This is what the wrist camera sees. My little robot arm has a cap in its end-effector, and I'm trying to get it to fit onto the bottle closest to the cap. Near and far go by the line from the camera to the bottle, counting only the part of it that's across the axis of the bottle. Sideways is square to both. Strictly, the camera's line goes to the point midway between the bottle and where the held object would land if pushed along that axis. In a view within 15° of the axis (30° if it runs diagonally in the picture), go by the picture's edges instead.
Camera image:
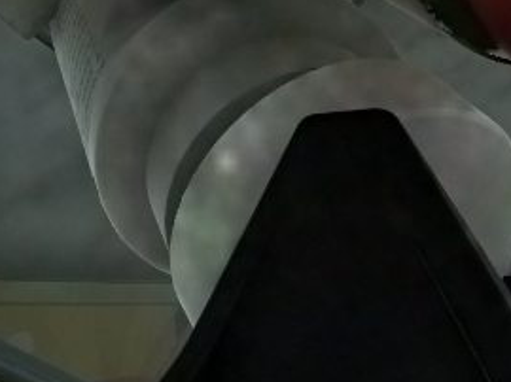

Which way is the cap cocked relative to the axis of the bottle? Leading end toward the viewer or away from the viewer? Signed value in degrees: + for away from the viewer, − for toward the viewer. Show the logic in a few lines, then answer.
If it were straight, the cap would be seen about 37° from end-on
It's seen about 46° from end-on
Its tail end leans 46 - 37 = 9° away from the viewer, so its leading end points toward the viewer
Answer: -9
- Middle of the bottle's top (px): (308, 198)
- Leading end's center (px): (332, 207)
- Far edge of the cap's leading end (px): (392, 290)
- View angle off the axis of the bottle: 36°
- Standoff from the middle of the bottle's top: 5.0 mm
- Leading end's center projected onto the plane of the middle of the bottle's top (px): (319, 190)
